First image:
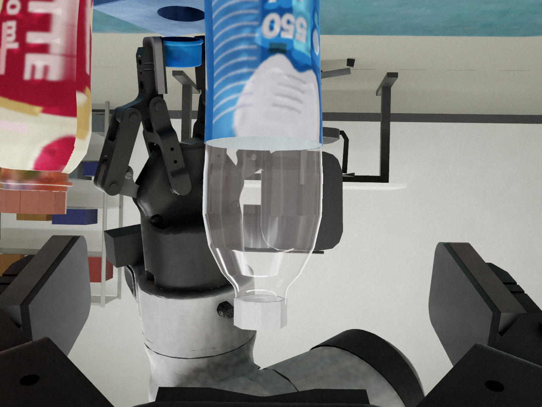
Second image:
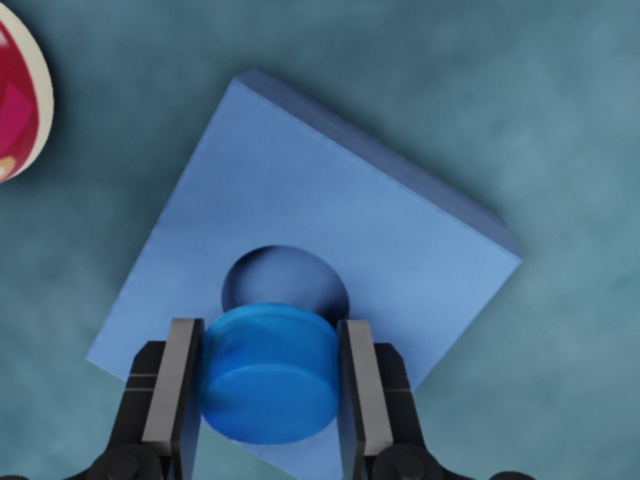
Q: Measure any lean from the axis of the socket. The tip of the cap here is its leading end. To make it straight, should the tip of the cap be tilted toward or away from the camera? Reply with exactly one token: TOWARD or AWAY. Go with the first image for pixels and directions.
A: AWAY
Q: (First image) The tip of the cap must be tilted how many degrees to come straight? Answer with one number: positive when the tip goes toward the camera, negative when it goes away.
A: -20.3°
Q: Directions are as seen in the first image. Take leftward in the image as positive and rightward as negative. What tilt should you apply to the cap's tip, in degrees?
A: -2.2°
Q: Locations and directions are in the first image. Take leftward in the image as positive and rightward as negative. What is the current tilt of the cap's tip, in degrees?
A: 2.2°
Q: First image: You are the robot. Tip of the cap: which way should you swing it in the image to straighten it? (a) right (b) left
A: a
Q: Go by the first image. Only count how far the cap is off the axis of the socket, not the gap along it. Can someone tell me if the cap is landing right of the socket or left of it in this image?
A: It's landing left of it.
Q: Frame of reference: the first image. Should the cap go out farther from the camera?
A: No
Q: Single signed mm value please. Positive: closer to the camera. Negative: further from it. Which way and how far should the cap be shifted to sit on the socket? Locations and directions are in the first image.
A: 2.5
